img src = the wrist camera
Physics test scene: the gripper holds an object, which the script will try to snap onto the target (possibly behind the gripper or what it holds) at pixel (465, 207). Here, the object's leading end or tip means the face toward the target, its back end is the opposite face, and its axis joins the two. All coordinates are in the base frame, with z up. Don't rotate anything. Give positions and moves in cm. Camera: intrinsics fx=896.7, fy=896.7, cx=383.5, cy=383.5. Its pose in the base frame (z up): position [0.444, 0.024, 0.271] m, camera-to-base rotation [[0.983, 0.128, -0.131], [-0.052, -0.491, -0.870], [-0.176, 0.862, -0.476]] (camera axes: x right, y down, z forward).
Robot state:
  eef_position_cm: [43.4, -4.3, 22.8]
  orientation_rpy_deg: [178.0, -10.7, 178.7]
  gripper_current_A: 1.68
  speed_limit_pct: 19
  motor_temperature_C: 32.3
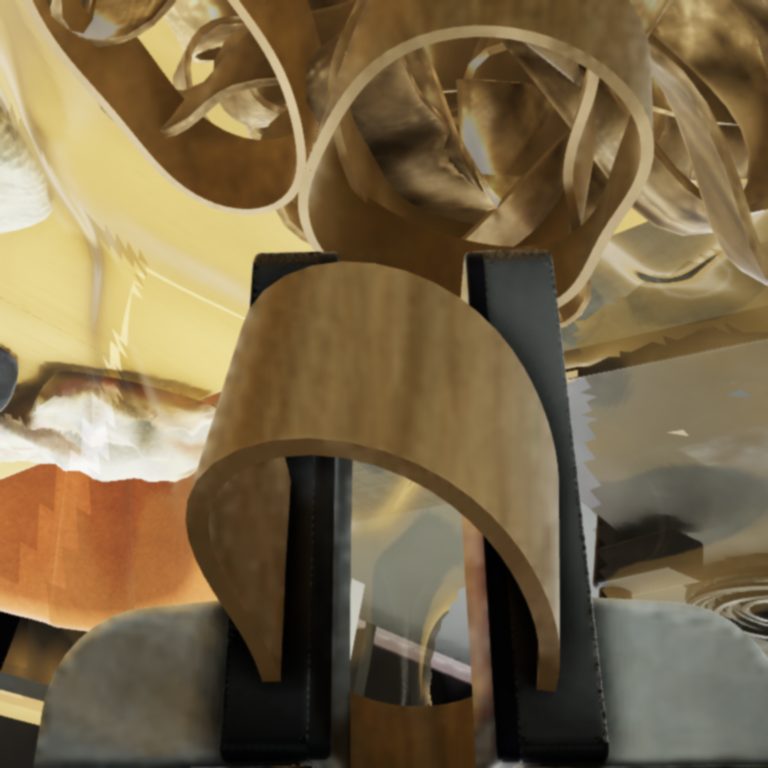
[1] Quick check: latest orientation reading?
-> [178.0, -10.7, 178.7]
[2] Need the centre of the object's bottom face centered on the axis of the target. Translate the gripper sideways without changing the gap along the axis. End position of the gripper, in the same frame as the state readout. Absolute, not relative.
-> [43.3, -5.1, 22.8]
